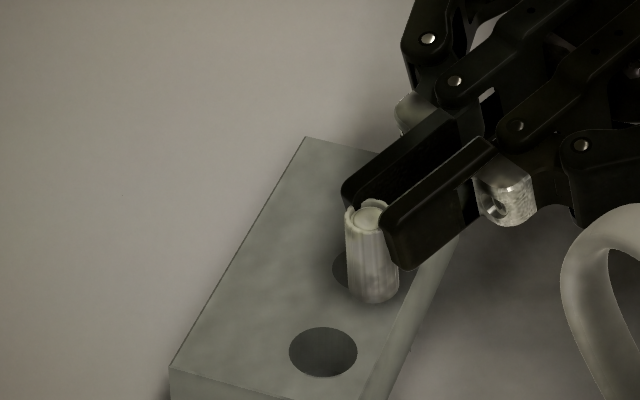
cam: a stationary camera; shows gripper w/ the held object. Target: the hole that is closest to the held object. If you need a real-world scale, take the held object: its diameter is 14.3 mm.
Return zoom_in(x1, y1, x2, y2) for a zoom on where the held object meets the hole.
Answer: zoom_in(250, 190, 460, 400)
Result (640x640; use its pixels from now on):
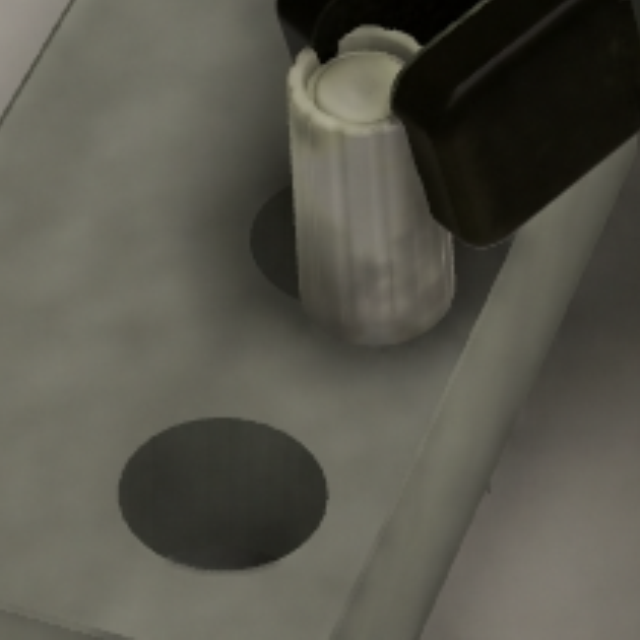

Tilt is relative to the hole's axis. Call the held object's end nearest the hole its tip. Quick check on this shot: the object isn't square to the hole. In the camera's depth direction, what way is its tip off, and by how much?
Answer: Away from the camera, 4°

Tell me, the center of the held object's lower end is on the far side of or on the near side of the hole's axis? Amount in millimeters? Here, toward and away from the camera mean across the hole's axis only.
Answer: 7.1 mm to the near side

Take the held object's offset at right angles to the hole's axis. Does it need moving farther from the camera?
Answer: Yes.

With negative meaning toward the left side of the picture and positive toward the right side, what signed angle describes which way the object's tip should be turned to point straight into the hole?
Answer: -4°

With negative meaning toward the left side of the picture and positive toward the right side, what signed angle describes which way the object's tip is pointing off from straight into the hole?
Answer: +4°

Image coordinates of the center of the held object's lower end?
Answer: [377, 289]

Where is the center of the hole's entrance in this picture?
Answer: [349, 240]

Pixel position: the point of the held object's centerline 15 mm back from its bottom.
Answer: [369, 177]

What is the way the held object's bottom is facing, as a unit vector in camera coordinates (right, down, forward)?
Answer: [0.07, 0.70, 0.71]

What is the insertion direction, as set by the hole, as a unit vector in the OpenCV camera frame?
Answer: [-0.01, 0.75, 0.66]

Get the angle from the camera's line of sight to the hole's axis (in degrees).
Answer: 46

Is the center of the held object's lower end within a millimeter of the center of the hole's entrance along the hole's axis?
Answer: yes

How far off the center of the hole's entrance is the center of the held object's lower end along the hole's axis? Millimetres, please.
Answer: 0.7 mm

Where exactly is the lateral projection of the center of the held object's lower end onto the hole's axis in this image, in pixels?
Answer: [349, 234]

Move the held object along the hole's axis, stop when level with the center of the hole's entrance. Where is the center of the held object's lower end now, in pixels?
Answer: [377, 295]

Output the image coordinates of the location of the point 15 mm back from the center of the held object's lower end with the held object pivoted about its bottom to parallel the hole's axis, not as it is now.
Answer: [381, 169]
